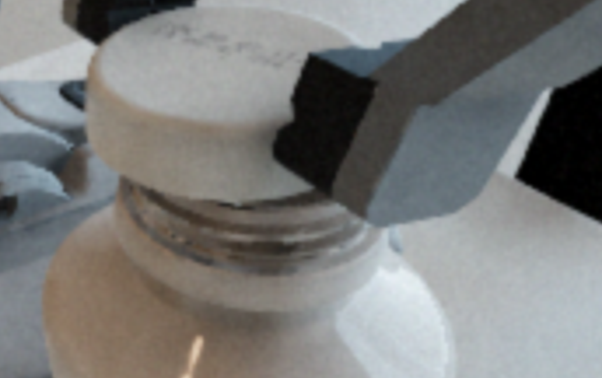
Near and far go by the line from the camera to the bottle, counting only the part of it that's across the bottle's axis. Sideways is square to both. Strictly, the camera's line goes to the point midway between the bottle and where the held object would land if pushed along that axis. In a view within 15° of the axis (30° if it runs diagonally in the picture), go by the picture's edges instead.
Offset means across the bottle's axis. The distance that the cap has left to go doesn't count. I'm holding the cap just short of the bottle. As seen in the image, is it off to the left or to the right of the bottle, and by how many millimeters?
To the left, 5.5 mm
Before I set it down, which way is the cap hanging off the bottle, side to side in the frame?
Left
